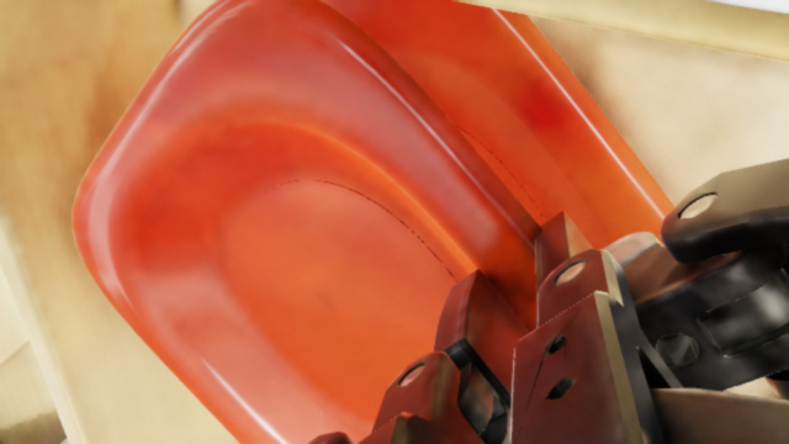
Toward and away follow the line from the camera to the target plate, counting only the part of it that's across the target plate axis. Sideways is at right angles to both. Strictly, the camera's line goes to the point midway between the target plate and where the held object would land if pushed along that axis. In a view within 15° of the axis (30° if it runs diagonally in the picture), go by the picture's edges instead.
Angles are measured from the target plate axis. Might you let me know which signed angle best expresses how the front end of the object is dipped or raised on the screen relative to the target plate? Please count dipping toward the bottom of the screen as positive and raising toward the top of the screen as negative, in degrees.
-4°
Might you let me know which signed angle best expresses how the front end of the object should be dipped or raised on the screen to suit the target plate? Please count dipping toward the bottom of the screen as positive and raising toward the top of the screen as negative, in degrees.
+4°
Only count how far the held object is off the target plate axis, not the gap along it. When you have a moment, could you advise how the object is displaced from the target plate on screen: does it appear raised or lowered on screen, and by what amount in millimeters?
Raised, 2 mm
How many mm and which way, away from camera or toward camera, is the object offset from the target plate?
10 mm toward the camera.
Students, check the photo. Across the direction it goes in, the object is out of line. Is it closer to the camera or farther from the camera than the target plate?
Closer
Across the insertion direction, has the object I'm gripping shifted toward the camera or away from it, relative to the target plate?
It has shifted toward the camera.
